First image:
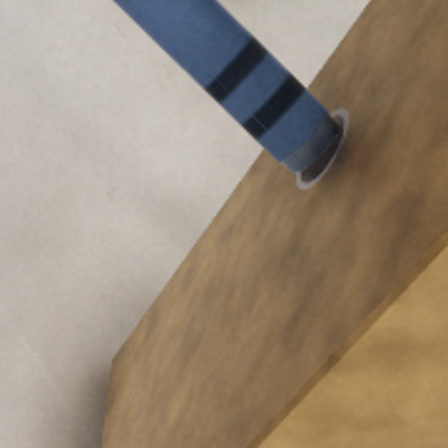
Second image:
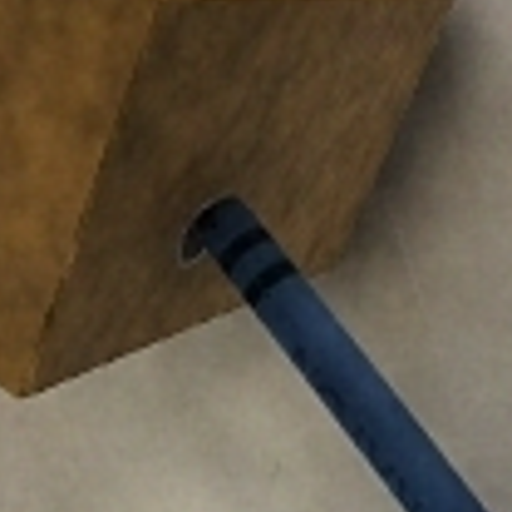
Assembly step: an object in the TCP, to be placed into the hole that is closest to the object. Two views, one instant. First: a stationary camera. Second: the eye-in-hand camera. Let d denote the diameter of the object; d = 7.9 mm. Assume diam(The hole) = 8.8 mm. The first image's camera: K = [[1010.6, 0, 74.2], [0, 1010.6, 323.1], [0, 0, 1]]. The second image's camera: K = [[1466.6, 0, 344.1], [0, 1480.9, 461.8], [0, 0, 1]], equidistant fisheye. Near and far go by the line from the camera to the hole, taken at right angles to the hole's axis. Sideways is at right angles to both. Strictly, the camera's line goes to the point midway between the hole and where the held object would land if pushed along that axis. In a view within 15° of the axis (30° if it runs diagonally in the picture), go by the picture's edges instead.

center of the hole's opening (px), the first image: (321,149)
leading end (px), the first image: (318,151)
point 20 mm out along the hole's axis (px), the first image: (173,73)
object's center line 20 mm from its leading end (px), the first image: (192,27)
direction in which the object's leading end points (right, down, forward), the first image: [0.73, 0.68, 0.10]
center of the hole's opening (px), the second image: (200,232)
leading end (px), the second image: (216,213)
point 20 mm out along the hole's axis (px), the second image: (324,306)
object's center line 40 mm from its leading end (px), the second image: (399,450)
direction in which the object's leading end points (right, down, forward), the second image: [-0.59, -0.77, 0.25]
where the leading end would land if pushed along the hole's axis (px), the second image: (206,207)
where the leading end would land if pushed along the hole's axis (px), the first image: (331,158)
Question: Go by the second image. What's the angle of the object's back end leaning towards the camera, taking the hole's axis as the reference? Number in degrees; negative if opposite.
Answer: 4
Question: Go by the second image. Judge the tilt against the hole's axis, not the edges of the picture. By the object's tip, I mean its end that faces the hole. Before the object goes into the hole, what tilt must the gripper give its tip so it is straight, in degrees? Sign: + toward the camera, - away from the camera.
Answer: +4°
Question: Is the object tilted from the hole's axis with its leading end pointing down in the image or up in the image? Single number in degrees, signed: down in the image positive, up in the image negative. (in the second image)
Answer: -20
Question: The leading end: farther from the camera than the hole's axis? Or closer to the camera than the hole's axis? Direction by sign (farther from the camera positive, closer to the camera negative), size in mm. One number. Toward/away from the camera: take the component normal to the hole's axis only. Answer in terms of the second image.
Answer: -2.8
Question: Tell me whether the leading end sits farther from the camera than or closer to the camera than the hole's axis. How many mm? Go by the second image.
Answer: closer, 2.8 mm
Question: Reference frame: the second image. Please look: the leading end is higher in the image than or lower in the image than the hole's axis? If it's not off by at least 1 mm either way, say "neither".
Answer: higher
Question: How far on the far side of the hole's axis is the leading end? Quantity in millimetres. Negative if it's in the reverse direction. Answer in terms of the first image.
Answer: -4.2
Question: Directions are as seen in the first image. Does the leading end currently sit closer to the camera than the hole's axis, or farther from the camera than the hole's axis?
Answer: closer
